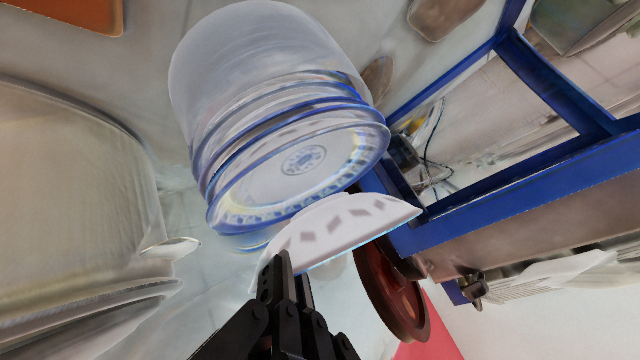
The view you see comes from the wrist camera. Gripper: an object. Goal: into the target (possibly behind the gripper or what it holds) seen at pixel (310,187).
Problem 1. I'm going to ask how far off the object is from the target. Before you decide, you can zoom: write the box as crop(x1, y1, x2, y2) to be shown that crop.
crop(140, 0, 470, 330)
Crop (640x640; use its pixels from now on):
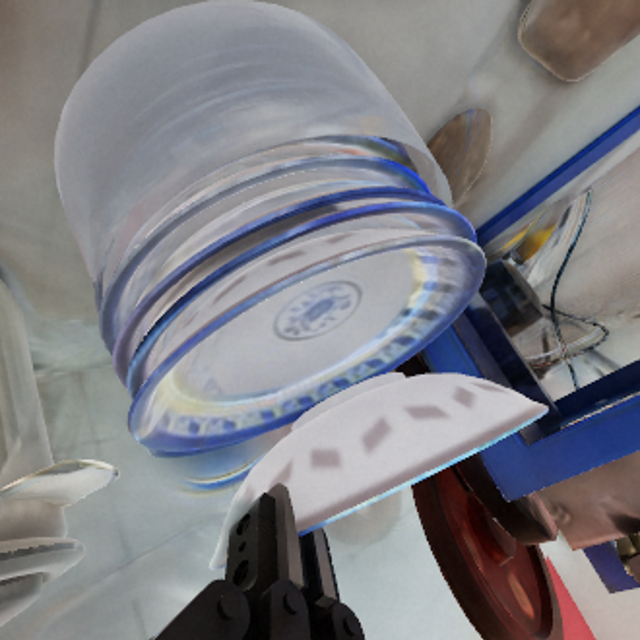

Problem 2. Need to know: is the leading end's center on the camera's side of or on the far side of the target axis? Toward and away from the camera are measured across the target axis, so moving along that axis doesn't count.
far side

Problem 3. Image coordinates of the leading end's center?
[348, 402]

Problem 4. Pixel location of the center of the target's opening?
[330, 364]

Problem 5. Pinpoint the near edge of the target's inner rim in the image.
[292, 287]

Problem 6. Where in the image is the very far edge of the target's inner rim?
[345, 394]

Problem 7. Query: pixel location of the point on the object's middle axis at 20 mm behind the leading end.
[364, 435]

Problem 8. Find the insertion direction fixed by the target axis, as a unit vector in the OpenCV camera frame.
[-0.44, -0.84, 0.31]

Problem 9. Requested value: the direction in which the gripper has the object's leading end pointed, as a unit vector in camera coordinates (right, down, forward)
[-0.42, -0.85, 0.32]

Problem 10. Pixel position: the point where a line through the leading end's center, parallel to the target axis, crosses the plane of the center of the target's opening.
[336, 378]

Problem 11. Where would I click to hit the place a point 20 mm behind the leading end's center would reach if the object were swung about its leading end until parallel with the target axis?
[364, 434]

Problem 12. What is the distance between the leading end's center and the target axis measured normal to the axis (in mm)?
32 mm
